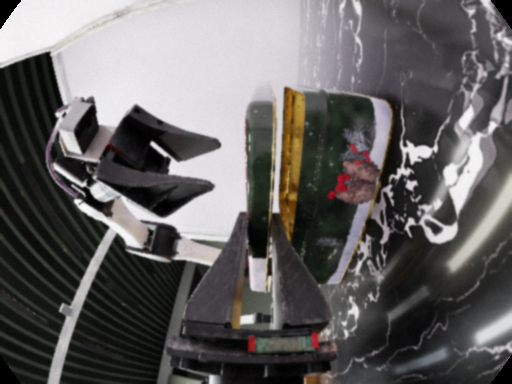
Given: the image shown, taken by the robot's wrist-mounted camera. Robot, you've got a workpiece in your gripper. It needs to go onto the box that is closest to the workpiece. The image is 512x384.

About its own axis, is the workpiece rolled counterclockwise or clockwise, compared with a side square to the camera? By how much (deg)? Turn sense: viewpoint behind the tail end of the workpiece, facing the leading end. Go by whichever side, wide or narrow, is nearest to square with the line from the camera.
Clockwise, 30°

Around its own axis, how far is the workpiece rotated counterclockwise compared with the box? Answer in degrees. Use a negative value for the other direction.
-4

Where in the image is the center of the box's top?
(286, 170)

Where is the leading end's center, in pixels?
(270, 175)

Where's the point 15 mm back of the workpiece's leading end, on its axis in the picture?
(255, 174)

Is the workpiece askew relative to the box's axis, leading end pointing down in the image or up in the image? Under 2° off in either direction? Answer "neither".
neither

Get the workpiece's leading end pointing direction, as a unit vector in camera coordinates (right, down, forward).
[1.00, 0.02, -0.04]

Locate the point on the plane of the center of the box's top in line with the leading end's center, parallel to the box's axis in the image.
(286, 175)
